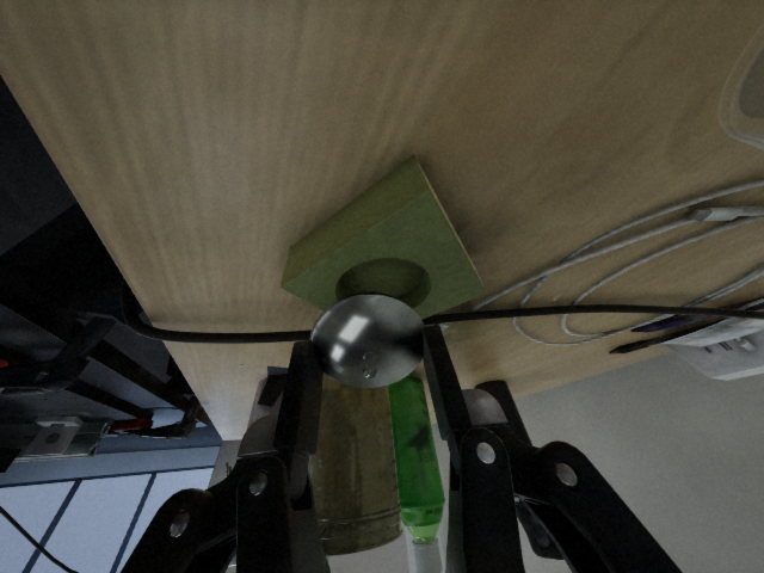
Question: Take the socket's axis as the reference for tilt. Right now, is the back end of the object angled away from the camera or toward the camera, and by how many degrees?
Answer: Toward the camera, 26 degrees
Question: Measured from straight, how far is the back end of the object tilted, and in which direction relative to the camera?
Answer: 26°, toward the camera
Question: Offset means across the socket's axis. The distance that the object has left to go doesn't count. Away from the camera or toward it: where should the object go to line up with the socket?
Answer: Away from it
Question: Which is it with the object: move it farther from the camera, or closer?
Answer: Move it farther from the camera, 7 mm.
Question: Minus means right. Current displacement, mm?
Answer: 9 mm
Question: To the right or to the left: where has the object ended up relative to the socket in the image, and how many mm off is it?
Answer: To the left, 9 mm
